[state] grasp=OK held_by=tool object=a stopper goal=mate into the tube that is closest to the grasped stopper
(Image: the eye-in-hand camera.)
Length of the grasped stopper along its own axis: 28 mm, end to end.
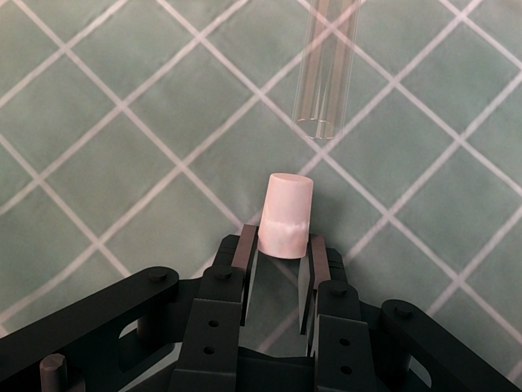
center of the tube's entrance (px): (316, 130)
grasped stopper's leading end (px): (292, 177)
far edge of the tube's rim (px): (314, 138)
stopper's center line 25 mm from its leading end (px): (282, 241)
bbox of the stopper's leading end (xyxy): [270, 172, 313, 182]
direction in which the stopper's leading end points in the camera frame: [0.13, -0.97, -0.21]
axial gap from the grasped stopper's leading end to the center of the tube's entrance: 20 mm
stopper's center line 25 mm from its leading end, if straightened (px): (281, 244)
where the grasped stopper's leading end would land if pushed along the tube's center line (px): (300, 126)
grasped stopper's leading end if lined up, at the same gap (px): (308, 181)

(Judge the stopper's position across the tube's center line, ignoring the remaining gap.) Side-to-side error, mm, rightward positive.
-6 mm

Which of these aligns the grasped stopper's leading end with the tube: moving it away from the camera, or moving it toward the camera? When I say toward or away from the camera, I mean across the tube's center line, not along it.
away

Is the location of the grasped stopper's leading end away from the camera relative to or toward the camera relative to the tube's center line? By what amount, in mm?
toward, 2 mm

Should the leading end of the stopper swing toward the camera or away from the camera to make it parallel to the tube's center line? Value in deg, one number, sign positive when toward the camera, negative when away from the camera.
-24

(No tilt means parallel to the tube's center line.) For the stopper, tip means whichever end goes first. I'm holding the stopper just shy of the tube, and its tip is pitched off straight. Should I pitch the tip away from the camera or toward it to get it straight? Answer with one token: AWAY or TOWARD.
AWAY
